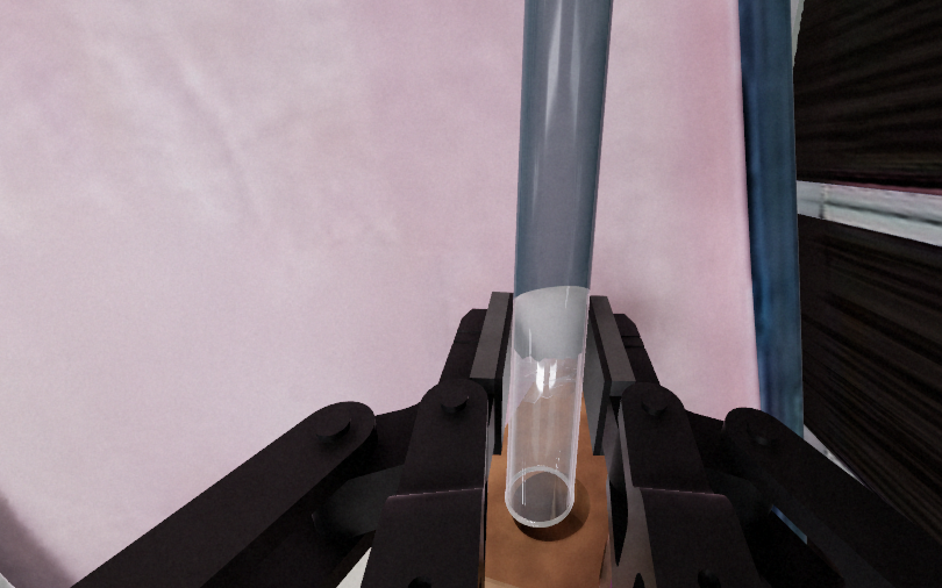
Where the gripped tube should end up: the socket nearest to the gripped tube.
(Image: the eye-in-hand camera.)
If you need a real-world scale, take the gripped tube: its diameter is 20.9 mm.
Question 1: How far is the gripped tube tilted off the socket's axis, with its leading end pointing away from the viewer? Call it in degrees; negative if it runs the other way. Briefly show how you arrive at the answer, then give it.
If it were straight, the gripped tube would be seen about 44° from end-on
It's seen about 45° from end-on
Its rear end leans 45 - 44 = 1° away from the viewer, so its leading end points toward the viewer
So: -1
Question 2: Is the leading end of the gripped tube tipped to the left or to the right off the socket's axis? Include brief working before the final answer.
Leading end at (539, 496)
50 mm back along its center line: (548, 343)
If it were straight, that would be at (534, 344)
The difference has a component of 14.4 px to the right
At about 3.66 px/mm, that's 14.4 / 3.66 = 3.9 mm
Its rear end leans asin(3.9 / 50) = 4° that way, so its leading end points to the left
So: Left
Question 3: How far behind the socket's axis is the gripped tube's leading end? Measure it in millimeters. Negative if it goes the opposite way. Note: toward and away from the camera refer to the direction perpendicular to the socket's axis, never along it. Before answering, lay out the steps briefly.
Leading end at (539, 496), socket at (550, 502)
Gap along the axis ≈ 2.0 mm
Pushed straight in, it lands at (539, 502)
Its miss has a component of 1.6 px away from the viewer
Scale that way ≈ 2.9 px/mm
Offset = 1.6 / 2.9 = 0.6 mm
So: 0.6
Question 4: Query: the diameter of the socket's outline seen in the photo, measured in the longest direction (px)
80 px
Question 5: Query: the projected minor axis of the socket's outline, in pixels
70 px
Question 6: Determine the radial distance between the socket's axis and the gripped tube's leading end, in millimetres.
3.3 mm
